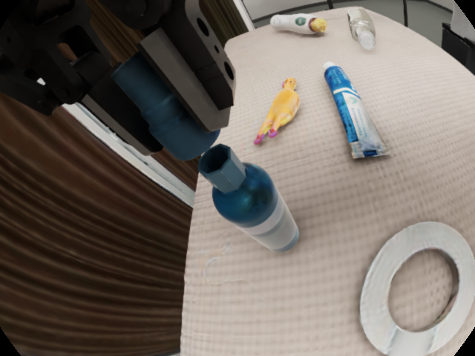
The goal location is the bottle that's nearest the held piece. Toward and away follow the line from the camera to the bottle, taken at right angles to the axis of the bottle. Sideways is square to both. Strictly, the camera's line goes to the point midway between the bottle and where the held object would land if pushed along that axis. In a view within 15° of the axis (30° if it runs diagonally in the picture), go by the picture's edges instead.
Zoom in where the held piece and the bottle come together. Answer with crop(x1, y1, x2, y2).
crop(100, 40, 270, 210)
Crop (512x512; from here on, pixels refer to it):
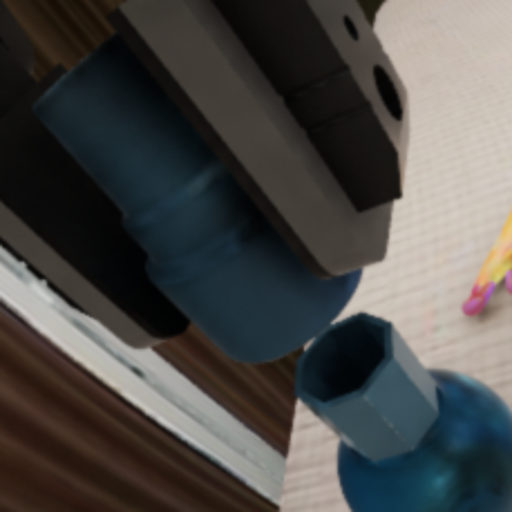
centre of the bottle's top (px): [341, 358]
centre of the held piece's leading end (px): [289, 296]
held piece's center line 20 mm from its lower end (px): [198, 190]
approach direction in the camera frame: [0.42, 0.51, 0.75]
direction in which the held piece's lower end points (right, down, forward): [0.43, 0.53, 0.73]
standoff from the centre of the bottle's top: 16 mm
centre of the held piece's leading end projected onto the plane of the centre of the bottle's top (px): [347, 362]
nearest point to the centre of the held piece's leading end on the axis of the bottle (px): [284, 293]
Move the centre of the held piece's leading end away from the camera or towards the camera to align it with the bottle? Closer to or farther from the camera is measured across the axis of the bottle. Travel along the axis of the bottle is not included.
away
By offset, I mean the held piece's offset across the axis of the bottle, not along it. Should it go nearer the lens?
No
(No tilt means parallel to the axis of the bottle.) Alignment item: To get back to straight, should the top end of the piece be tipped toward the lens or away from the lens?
The top end should be tipped 1.9° toward the lens.
